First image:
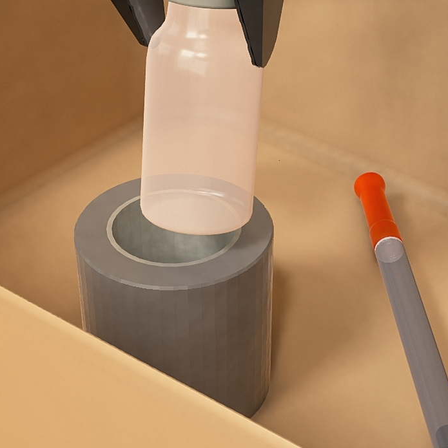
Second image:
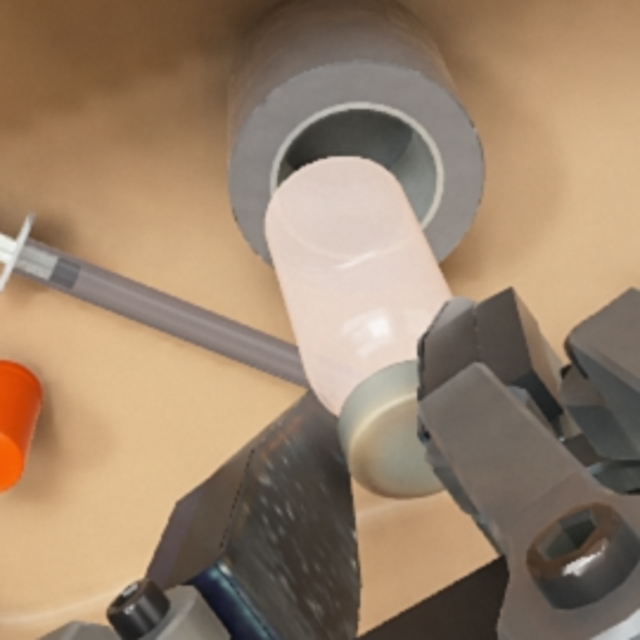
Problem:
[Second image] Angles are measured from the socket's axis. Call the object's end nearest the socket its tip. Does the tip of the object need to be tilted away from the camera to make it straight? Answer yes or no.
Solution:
yes
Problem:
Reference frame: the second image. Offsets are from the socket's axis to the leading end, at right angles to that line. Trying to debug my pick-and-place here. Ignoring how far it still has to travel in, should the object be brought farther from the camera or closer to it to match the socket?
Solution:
Closer
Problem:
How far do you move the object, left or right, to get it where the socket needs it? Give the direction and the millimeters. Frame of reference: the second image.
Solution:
5 mm right
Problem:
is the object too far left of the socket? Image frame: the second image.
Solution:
yes
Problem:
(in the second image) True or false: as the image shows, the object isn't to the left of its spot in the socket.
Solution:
False
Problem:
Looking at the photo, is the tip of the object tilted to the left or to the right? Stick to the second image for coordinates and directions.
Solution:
To the left.
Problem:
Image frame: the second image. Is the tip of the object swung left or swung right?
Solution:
It's swung left.
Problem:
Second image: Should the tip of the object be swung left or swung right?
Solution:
It should be swung right.
